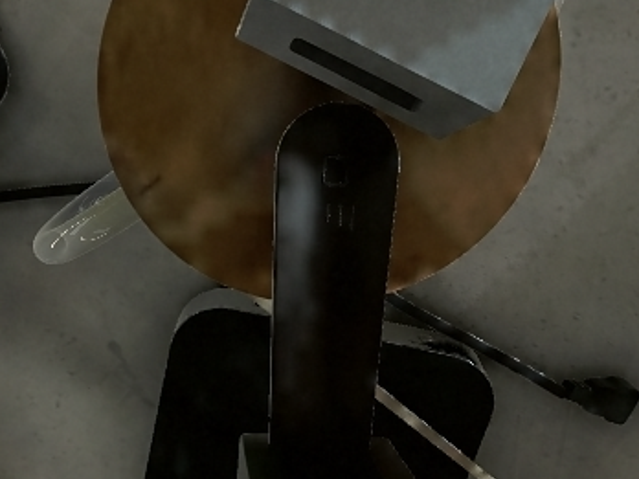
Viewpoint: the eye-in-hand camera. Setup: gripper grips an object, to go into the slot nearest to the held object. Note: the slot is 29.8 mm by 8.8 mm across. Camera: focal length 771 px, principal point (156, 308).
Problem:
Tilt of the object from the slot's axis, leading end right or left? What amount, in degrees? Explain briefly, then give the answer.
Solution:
Leading end at (341, 103)
50 mm back along its center line: (324, 351)
If it were straight, that would be at (230, 327)
The difference has a component of 95.6 px right
At about 5.0 px/mm, that's 95.6 / 5.0 = 19.1 mm
Its tail end leans asin(19.1 / 50) = 22° that way, so its leading end points left
=> Left, 22°
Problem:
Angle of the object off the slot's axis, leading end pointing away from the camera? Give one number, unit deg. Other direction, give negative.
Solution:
-5
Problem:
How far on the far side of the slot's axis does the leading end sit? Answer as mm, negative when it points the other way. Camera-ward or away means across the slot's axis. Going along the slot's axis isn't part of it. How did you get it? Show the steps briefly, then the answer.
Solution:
Leading end at (341, 103), slot at (356, 75)
Gap along the axis ≈ 6.9 mm
Pushed straight in, it lands at (356, 72)
Its miss has a component of 2.8 px closer to the camera
Scale that way ≈ 1.85 px/mm
Offset = 2.8 / 1.85 = 1.5 mm
=> -1.5
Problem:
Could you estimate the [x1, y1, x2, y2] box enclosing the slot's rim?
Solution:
[287, 35, 430, 113]
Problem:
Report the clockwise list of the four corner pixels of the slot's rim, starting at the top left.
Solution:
(295, 35), (430, 103), (414, 113), (287, 49)
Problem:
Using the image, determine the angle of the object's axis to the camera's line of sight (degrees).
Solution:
78°
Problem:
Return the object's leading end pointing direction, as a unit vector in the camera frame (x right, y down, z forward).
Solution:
[0.06, -1.00, -0.05]
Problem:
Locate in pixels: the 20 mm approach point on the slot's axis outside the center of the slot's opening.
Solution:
(312, 164)
